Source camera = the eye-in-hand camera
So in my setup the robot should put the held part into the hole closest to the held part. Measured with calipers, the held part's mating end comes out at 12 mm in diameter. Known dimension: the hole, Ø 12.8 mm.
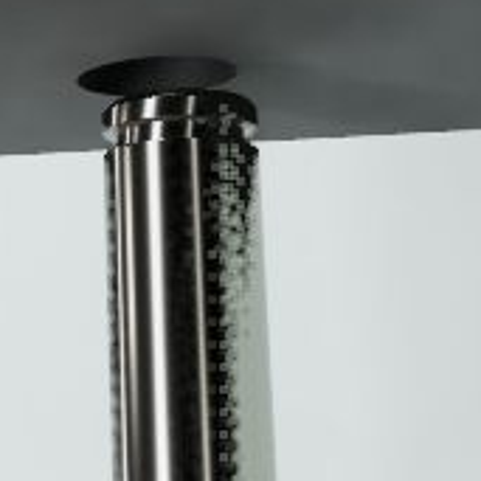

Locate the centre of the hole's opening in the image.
(157, 77)
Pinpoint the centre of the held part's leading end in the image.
(179, 105)
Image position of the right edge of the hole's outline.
(238, 71)
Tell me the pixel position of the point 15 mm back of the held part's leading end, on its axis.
(187, 300)
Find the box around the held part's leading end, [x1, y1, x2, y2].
[102, 86, 256, 122]
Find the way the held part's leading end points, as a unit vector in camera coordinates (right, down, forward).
[-0.05, -0.95, 0.30]
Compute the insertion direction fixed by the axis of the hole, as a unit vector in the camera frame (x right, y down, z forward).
[-0.08, -0.95, 0.29]
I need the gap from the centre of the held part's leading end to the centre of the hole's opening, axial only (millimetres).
2.8 mm
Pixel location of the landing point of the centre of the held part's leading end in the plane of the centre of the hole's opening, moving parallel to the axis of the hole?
(176, 70)
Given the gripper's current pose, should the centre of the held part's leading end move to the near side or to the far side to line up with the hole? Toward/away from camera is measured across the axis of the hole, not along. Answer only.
far side
